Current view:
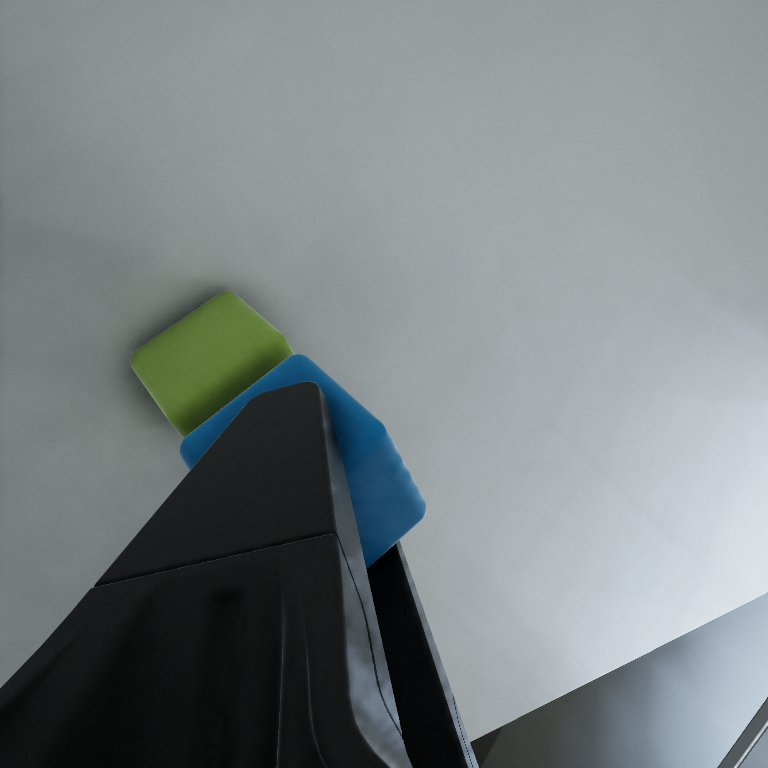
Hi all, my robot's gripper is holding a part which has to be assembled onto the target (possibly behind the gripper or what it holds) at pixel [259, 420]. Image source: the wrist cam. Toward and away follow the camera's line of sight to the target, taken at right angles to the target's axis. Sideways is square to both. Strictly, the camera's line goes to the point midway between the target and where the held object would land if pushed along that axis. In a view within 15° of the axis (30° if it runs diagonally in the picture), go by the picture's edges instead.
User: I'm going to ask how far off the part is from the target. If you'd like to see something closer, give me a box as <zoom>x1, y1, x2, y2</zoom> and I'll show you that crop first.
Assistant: <zoom>30, 200, 410, 580</zoom>
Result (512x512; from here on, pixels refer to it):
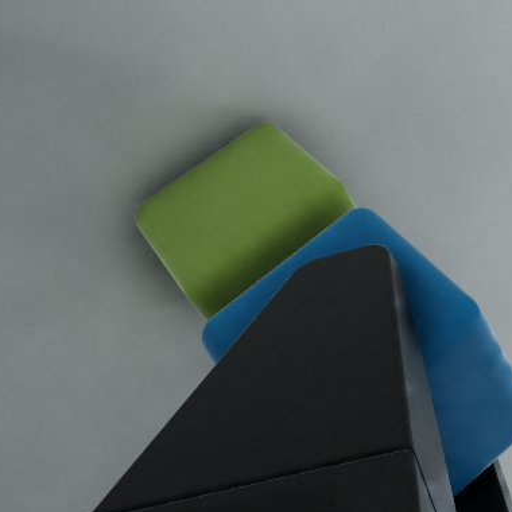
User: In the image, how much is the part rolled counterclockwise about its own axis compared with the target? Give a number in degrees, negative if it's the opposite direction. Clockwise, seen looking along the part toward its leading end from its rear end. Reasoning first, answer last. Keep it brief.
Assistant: Across its leading end, its midline runs from [244, 381] to [397, 259]
Matched to the target, that would run from [242, 379] to [398, 261]
So it's rolled about 2° counterclockwise
Answer: 2
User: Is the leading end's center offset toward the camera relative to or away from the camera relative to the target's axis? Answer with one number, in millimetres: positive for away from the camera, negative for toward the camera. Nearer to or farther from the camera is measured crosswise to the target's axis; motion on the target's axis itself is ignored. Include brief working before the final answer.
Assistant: Leading end at [322, 318], target at [309, 296]
Gap along the axis ≈ 11.2 mm
Pushed straight on, it lands at [286, 277]
Its miss has a component of 29.2 px toward the camera
Scale that way ≈ 5.36 px/mm
Offset = 29.2 / 5.36 = 5.4 mm
Answer: -5.4
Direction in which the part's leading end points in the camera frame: [-0.57, -0.47, 0.67]
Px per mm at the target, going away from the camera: 5.2
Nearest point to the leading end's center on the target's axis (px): [345, 337]
